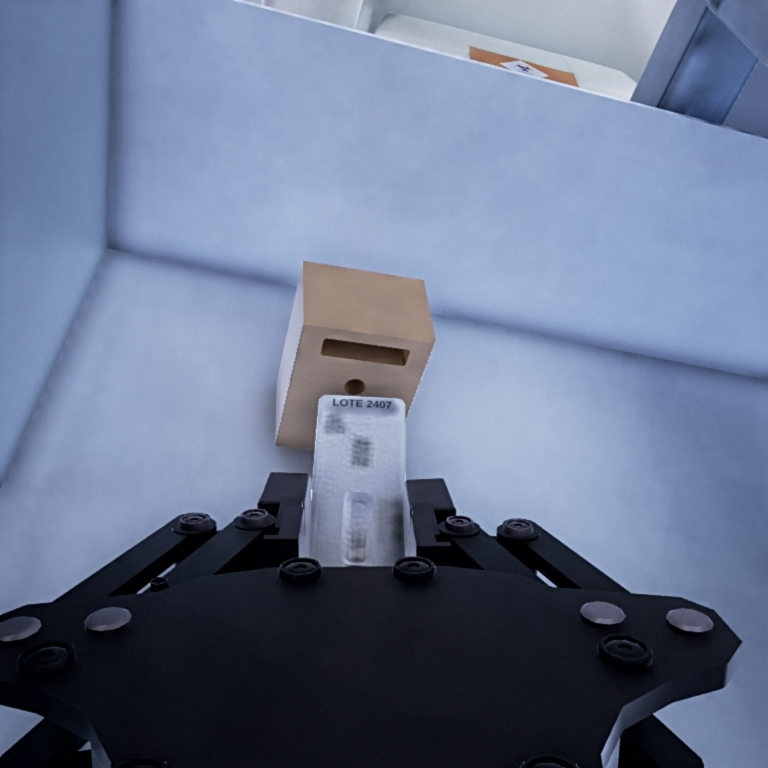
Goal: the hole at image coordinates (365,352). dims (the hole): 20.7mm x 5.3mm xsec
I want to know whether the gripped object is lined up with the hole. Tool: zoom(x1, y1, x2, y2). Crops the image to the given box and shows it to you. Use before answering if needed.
zoom(230, 320, 530, 620)
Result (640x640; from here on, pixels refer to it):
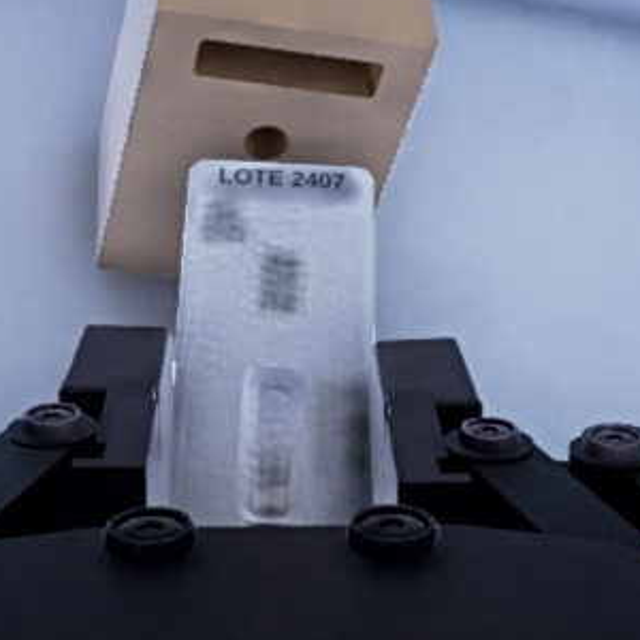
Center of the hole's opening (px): (288, 69)
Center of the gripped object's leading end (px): (281, 173)
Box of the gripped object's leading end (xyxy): [191, 156, 373, 191]
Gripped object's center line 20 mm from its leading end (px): (275, 329)
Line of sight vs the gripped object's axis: 53°
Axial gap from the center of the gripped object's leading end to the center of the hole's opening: 7.3 mm
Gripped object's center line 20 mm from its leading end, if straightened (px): (293, 312)
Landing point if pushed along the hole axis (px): (277, 128)

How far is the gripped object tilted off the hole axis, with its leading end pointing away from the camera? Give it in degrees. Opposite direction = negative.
-8

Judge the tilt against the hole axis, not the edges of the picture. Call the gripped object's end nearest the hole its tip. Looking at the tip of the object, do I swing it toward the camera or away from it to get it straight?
Away

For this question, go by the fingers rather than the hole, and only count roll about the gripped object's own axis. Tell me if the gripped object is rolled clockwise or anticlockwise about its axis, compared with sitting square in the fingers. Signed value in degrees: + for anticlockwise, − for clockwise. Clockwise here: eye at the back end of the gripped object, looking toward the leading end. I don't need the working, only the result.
-1

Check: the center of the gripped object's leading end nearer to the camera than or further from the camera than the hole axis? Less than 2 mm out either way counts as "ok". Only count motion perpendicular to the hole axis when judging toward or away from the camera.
Further

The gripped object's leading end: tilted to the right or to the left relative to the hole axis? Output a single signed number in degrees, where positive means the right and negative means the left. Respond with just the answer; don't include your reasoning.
+6

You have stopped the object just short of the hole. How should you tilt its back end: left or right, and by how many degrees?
Right, 6°

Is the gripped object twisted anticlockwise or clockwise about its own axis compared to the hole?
Anticlockwise

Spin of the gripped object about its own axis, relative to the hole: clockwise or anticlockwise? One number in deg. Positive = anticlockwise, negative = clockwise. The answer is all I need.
+10
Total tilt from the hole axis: 10°
